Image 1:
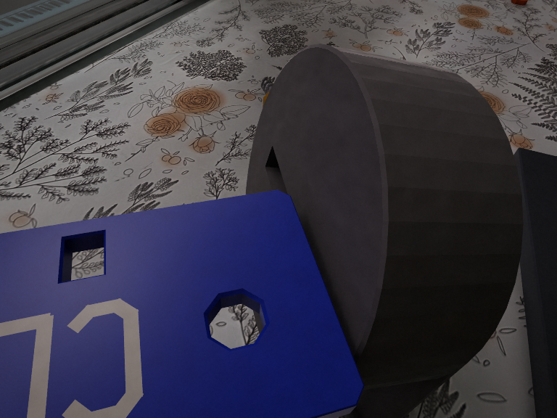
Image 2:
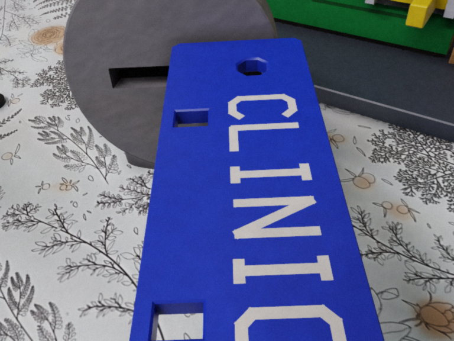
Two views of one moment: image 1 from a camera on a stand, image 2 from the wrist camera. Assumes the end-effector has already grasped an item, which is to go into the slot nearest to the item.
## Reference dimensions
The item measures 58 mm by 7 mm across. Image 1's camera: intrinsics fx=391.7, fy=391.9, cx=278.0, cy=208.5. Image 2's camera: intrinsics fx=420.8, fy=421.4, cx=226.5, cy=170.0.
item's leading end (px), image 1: [319, 281]
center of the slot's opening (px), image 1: [287, 218]
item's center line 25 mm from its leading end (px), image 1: [218, 303]
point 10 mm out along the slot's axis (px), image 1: [257, 217]
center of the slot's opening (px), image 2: [171, 76]
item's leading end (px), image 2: [236, 47]
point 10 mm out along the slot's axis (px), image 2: [168, 83]
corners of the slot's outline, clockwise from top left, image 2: [108, 68], [233, 62], [234, 83], [112, 88]
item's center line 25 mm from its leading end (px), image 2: [238, 78]
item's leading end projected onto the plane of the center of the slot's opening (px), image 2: [236, 44]
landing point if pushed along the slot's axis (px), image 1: [332, 281]

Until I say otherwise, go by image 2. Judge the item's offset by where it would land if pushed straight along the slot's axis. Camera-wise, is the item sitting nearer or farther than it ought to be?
nearer

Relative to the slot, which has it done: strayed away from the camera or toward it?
toward

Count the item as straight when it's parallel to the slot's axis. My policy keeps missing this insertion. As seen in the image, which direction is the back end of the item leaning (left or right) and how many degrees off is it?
Right, 8 degrees

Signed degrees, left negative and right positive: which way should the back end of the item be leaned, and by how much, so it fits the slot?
-8°

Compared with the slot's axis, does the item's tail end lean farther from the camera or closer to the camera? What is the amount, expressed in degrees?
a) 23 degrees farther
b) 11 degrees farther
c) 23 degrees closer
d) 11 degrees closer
b

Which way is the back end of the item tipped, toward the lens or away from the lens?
Away from the lens

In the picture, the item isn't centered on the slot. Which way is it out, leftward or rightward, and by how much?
Rightward, 24.9 mm
